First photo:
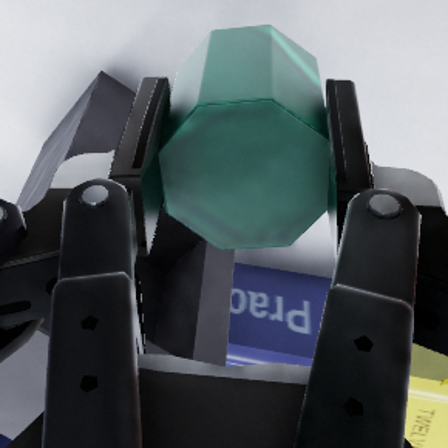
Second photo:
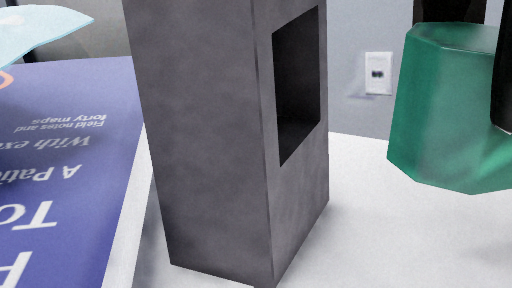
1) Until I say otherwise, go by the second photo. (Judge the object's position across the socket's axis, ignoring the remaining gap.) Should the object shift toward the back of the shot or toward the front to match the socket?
Toward the front
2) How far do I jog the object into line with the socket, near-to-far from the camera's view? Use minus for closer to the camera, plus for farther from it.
-3 mm
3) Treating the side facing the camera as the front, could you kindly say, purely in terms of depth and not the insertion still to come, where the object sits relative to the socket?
Behind it
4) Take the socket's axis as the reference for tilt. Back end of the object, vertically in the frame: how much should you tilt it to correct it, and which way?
5°, up
